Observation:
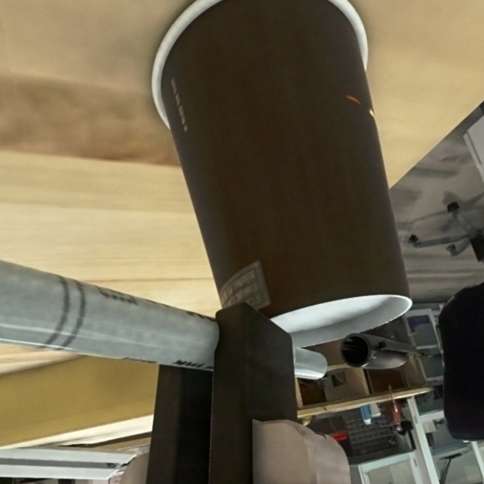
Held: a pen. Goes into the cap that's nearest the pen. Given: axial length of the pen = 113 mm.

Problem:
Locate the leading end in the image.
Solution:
x=315, y=365

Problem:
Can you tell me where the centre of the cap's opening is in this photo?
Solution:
x=354, y=350

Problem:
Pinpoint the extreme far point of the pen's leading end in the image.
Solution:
x=303, y=364

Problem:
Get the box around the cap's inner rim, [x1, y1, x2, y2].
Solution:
[342, 336, 368, 364]

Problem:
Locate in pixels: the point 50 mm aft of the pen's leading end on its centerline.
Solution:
x=226, y=348

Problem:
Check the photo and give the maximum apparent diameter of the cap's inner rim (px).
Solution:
28 px

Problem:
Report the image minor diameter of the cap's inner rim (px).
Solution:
26 px

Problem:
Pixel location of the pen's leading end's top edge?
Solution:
x=316, y=352

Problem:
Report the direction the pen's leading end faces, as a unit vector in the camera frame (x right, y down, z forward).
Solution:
[0.52, 0.22, 0.82]

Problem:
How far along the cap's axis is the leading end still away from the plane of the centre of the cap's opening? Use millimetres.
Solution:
20.7 mm

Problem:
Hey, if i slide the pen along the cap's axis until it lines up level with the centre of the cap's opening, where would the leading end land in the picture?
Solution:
x=343, y=367

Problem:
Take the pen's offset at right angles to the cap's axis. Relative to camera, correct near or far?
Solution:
Near

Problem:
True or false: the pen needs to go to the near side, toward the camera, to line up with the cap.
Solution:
True

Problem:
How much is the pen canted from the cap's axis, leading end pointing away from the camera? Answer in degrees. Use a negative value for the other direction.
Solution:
6

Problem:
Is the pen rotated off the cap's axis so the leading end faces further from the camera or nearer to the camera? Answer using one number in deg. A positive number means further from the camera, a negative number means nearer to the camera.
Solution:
6

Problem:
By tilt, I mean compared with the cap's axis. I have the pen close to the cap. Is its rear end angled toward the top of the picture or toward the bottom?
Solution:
Top

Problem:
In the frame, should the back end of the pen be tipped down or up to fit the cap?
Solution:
down
